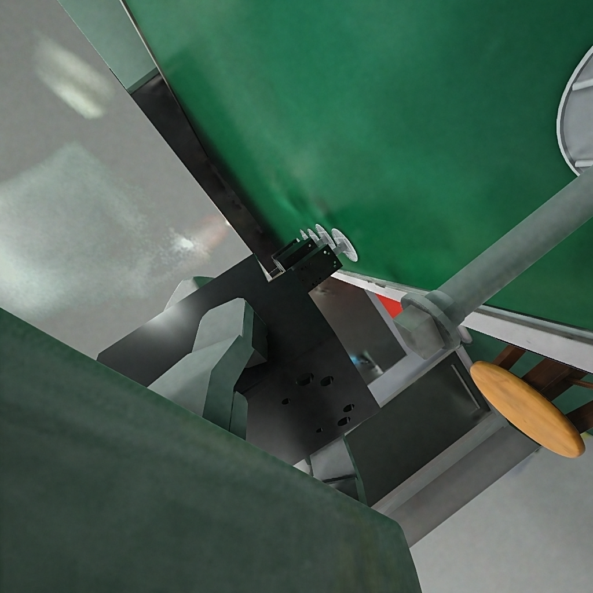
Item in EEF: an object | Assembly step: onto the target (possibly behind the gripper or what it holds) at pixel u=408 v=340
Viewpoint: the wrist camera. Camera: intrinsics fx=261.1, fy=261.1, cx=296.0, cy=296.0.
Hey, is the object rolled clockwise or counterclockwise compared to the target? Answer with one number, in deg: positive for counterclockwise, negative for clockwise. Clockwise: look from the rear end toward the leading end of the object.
-12

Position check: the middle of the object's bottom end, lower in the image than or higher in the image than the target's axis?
higher

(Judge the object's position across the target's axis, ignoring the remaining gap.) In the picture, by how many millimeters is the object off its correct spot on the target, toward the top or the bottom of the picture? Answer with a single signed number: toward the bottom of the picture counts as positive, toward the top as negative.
-16.7 mm

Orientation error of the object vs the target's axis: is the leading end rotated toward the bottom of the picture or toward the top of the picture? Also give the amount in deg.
down, 5°

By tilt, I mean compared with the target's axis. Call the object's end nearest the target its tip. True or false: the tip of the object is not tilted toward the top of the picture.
True

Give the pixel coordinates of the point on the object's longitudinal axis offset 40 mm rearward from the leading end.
(260, 390)

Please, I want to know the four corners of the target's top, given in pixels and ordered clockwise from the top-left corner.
(390, 318), (410, 332), (426, 362), (405, 346)

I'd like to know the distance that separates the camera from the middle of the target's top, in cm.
12.0 cm

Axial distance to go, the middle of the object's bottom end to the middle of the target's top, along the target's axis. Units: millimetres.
23.4 mm

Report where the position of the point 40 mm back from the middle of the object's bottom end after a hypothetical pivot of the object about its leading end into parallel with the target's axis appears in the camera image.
(264, 398)

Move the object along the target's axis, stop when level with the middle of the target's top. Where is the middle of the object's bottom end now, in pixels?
(381, 308)

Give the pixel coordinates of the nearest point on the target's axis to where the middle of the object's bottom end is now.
(363, 374)
